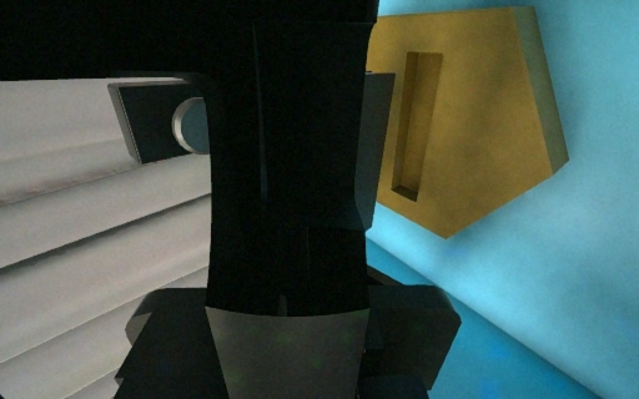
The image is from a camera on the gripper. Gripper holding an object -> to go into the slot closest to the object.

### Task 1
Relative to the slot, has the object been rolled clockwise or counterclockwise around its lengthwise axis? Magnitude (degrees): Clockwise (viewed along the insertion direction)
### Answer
0°
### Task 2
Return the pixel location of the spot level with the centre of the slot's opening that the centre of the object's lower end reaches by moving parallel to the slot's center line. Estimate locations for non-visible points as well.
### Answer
[414, 138]
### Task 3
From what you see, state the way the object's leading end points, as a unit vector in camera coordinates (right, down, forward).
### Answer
[0.69, -0.33, 0.65]
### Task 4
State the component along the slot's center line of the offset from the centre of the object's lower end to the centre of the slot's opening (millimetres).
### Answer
39.3 mm
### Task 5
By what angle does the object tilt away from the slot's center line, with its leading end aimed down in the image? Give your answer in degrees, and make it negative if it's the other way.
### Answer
1
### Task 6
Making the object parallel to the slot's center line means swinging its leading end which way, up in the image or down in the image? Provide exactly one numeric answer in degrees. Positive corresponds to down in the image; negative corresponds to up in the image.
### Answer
-1
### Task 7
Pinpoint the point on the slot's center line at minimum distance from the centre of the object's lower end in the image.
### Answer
[367, 153]
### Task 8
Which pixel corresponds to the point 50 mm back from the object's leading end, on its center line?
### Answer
[302, 185]
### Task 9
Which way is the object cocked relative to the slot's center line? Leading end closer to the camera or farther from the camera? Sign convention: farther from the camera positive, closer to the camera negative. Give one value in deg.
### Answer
11
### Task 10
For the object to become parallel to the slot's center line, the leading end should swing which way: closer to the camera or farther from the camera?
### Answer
closer
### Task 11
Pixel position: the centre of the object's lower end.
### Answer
[369, 157]
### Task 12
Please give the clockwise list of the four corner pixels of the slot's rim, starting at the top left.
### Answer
[407, 51], [443, 53], [416, 202], [390, 190]
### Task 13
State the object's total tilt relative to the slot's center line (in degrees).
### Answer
11°
